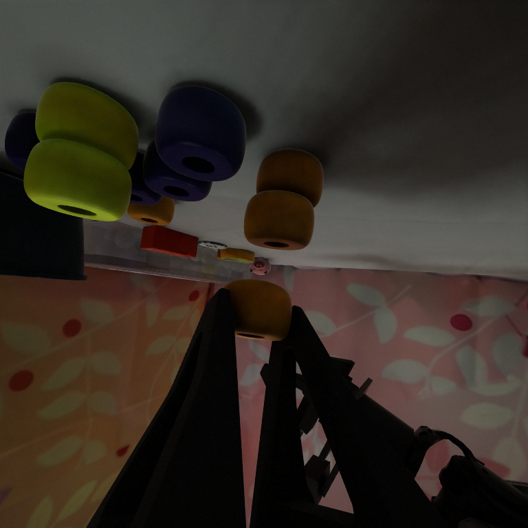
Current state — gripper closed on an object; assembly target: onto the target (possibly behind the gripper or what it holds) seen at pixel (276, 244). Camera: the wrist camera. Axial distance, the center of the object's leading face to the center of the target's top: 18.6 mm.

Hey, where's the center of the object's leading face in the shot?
(257, 288)

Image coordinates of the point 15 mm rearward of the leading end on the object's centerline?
(252, 326)

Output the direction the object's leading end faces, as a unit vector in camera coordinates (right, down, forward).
[0.13, -0.92, 0.38]

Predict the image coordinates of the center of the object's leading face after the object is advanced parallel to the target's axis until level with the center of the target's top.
(262, 243)

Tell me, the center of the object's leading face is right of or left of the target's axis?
Left

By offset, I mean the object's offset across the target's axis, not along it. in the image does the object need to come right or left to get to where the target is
right

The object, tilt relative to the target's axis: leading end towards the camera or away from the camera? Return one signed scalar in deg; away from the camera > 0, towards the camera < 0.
+16

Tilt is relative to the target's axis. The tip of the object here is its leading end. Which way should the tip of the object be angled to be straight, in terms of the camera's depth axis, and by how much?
Toward the camera, 16°

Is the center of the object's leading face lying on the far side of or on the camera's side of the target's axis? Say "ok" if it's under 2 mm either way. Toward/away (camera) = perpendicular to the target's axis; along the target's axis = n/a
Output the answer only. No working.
ok

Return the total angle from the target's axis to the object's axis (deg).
16°
